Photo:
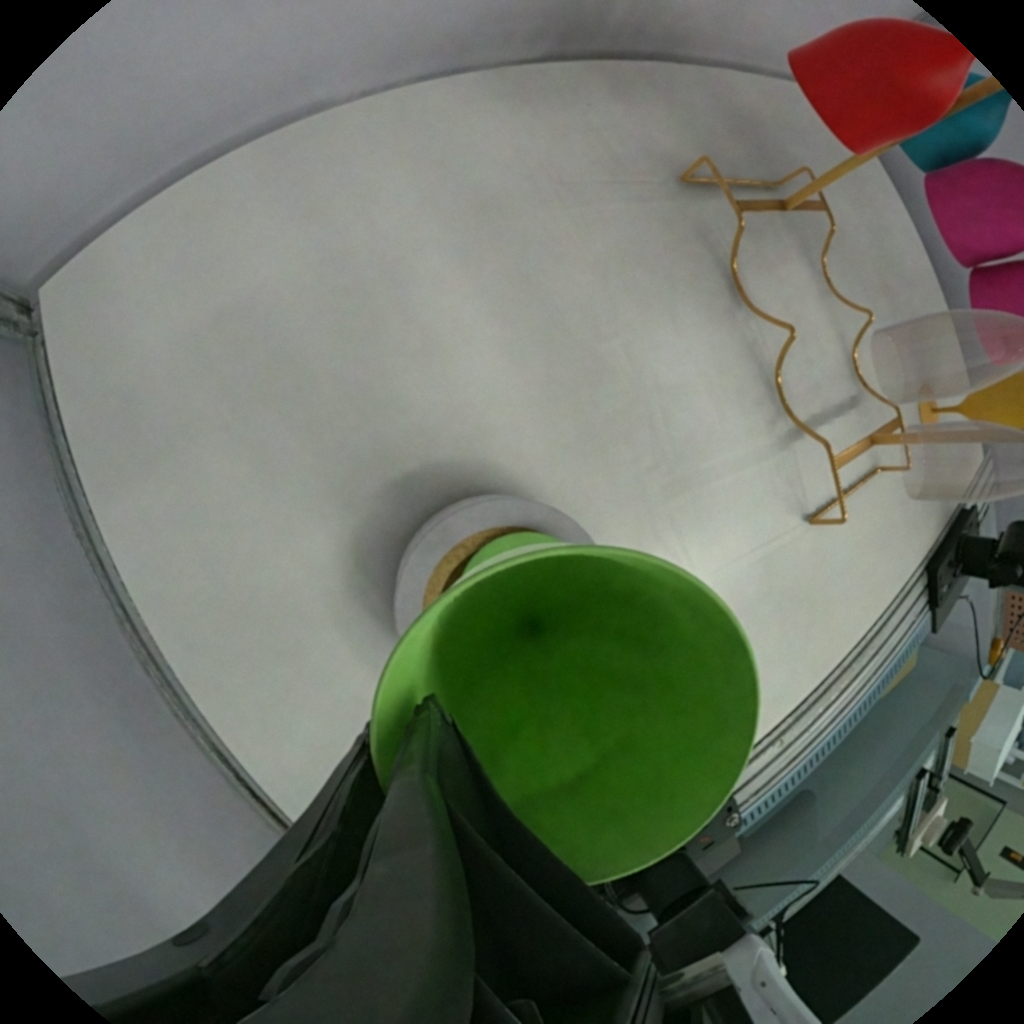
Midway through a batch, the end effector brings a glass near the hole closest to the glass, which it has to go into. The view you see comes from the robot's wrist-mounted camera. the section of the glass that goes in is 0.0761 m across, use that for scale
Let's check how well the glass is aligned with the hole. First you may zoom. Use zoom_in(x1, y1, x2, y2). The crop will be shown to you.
zoom_in(250, 320, 830, 900)
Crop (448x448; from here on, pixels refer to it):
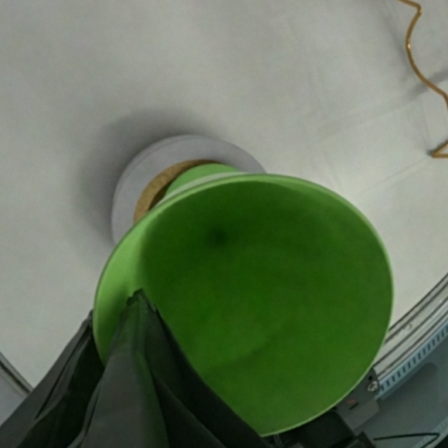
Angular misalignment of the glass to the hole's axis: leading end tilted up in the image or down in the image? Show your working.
Leading end at x=213, y=216
50 mm back along its center line: x=219, y=232
If it were straight, that would be at x=234, y=238
The difference has a component of 6.8 px up in the image
At about 1.62 px/mm, that's 6.8 / 1.62 = 4.2 mm
Its tail end leans asin(4.2 / 50) = 5° that way, so its leading end points down in the image
Final answer: down
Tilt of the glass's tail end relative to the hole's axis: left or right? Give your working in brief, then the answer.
Leading end at x=213, y=216
50 mm back along its center line: x=219, y=232
If it were straight, that would be at x=234, y=238
The difference has a component of 15.4 px left
At about 1.65 px/mm, that's 15.4 / 1.65 = 9.3 mm
Its tail end leans asin(9.3 / 50) = 11° that way, so its leading end points right
Final answer: left
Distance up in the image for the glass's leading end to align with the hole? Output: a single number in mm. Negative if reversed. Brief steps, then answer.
Leading end at x=213, y=216, hole at x=199, y=224
Gap along the axis ≈ 9.1 mm
Pushed straight in, it lands at x=210, y=213
Its miss has a component of 10.6 px up in the image
Scale that way ≈ 1.28 px/mm
Offset = 10.6 / 1.28 = 8.3 mm
Final answer: -8.3
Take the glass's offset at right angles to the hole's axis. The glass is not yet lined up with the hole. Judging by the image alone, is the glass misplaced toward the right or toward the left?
Toward the right
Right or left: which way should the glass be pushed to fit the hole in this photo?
It should be pushed to the left.
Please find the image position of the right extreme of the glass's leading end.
x=265, y=214
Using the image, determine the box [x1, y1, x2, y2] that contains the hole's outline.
[145, 171, 250, 273]
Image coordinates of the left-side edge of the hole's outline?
x=145, y=227
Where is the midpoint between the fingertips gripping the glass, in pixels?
x=110, y=296
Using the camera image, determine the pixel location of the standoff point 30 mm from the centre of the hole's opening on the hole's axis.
x=209, y=237
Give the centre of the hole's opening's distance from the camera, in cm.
25.9 cm
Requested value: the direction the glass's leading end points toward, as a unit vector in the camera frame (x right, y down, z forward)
[-0.04, 0.01, 1.00]
